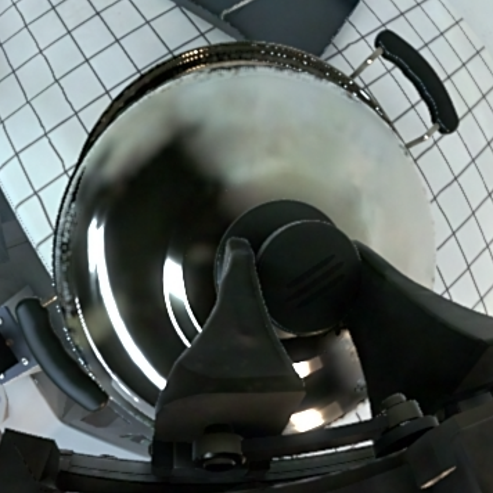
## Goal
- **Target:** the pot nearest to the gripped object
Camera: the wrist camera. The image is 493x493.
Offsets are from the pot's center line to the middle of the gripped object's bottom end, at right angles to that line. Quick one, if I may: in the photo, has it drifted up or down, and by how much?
Down, 24.7 mm
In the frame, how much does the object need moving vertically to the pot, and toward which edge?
24.7 mm, toward the top edge
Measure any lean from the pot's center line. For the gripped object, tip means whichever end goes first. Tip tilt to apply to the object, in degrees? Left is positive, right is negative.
-4°
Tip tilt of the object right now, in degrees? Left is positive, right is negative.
+4°
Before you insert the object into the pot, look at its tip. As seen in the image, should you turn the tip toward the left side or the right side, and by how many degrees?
The right side, 4 degrees
